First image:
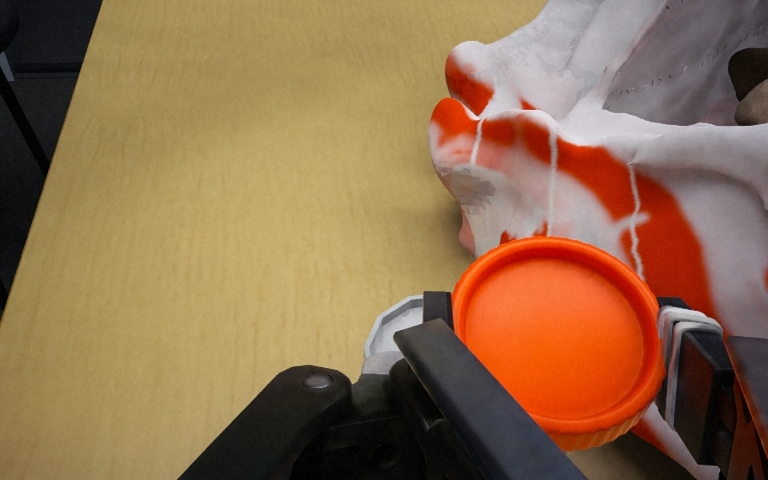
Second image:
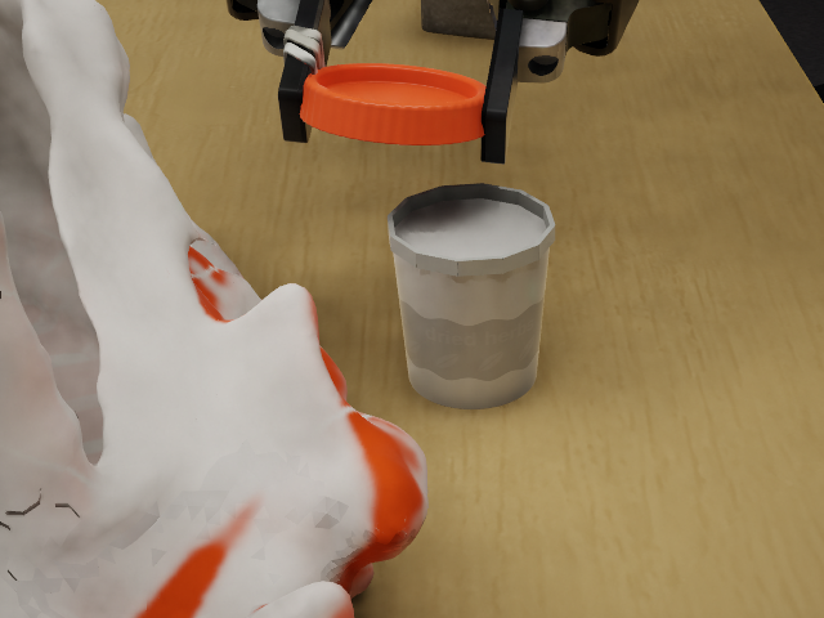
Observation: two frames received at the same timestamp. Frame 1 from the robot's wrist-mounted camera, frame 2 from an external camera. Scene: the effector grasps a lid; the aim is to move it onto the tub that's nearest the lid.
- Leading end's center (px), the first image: [549, 344]
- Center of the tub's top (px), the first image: [446, 354]
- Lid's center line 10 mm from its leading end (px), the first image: [556, 325]
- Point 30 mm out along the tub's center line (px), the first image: [462, 282]
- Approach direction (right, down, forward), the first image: [-0.06, 0.71, 0.71]
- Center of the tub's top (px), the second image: [470, 220]
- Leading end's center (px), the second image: [394, 120]
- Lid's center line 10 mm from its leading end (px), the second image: [397, 84]
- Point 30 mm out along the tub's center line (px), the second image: [469, 117]
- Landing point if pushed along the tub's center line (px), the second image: [397, 197]
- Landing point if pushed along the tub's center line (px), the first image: [529, 397]

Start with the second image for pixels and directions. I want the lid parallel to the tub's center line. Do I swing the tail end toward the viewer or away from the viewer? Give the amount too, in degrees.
Toward, 10.2°

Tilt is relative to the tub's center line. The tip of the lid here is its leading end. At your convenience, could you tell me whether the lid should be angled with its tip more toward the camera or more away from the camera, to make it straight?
Away

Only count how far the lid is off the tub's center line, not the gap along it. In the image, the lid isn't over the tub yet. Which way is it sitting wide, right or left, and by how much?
Left, 20 mm

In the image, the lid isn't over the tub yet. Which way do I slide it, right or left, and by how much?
Right, 20 mm

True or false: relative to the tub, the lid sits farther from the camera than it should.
True

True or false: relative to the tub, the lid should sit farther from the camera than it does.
False

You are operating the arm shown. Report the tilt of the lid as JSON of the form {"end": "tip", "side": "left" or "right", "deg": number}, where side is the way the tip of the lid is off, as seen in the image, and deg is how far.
{"end": "tip", "side": "left", "deg": 6.2}

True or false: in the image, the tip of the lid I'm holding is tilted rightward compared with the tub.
False
